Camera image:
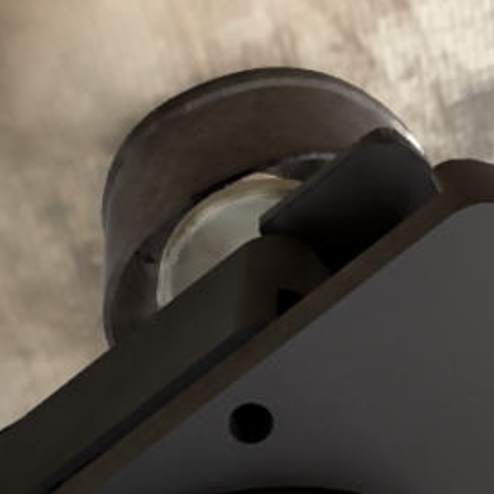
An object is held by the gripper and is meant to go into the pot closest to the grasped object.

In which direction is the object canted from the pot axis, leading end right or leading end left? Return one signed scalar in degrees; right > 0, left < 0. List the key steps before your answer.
Leading end at x=270, y=280
10 mm back along its center line: x=273, y=307
If it were straight, that would be at x=281, y=306
The difference has a component of 8.2 px left
At about 5.41 px/mm, that's 8.2 / 5.41 = 1.5 mm
Its rear end leans asin(1.5 / 10) = 9° that way, so its leading end points right
Final answer: 9
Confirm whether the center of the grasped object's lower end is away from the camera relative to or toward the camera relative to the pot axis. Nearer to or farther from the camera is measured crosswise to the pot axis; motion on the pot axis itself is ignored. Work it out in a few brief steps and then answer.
Leading end at x=270, y=280, pot at x=288, y=318
Gap along the axis ≈ 4.7 mm
Pushed straight in, it lands at x=266, y=268
Its miss has a component of 54.5 px toward the camera
Scale that way ≈ 4.18 px/mm
Offset = 54.5 / 4.18 = 13.0 mm
Final answer: Toward
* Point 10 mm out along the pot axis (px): x=299, y=344
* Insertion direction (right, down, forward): [-0.28, -0.31, 0.91]
